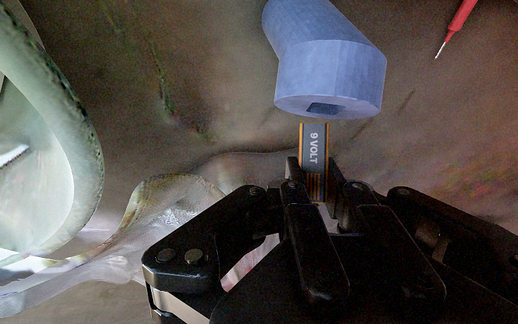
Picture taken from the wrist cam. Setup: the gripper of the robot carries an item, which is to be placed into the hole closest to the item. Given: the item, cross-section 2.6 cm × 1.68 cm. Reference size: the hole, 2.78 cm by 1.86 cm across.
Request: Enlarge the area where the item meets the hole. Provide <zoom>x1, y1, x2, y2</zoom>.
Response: <zoom>200, 60, 380, 240</zoom>
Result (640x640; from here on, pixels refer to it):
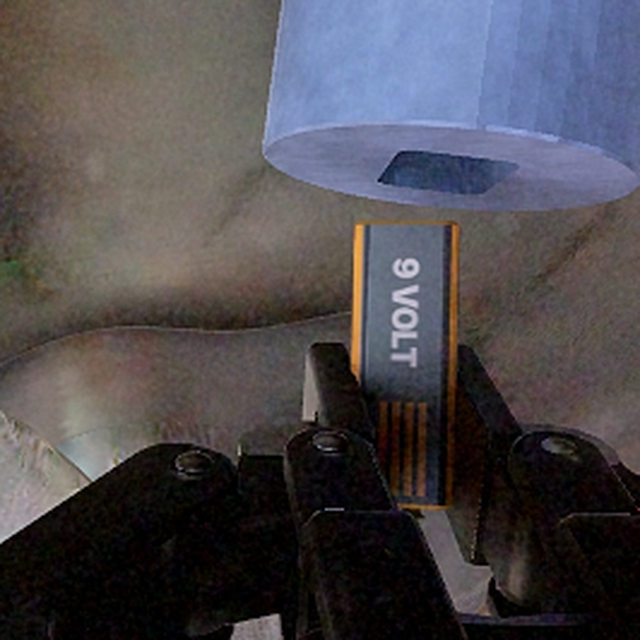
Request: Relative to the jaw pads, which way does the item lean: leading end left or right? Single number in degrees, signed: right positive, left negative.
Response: 0
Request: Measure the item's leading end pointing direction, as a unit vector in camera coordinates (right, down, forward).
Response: [0.03, -1.00, 0.01]
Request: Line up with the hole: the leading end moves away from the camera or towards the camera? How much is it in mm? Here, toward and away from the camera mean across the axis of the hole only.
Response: Towards, 4.1 mm
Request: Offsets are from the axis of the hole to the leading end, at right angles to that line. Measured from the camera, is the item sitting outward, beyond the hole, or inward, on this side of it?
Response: Outward
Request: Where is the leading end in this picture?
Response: (403,232)
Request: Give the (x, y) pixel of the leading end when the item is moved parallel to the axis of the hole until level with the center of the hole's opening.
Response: (410,176)
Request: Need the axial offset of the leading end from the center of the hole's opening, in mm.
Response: 9.4 mm
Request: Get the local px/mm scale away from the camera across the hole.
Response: 1.3
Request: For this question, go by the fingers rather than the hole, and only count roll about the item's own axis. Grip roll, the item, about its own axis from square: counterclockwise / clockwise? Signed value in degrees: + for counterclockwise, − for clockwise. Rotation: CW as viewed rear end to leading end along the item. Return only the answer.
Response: 8
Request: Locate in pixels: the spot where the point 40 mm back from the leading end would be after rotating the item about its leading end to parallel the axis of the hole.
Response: (372,466)
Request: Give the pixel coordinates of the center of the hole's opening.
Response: (443,174)
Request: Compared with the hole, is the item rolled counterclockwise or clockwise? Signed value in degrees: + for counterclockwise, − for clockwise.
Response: 7
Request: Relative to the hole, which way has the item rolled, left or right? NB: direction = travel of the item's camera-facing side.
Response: Left
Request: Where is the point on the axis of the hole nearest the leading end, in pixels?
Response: (435,231)
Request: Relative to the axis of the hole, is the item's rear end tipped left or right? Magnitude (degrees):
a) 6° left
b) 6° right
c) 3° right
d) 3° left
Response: b
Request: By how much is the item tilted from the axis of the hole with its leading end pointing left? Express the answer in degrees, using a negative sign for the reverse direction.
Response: 6
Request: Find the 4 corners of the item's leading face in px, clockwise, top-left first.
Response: (352,219), (462,219), (447,242), (353,242)
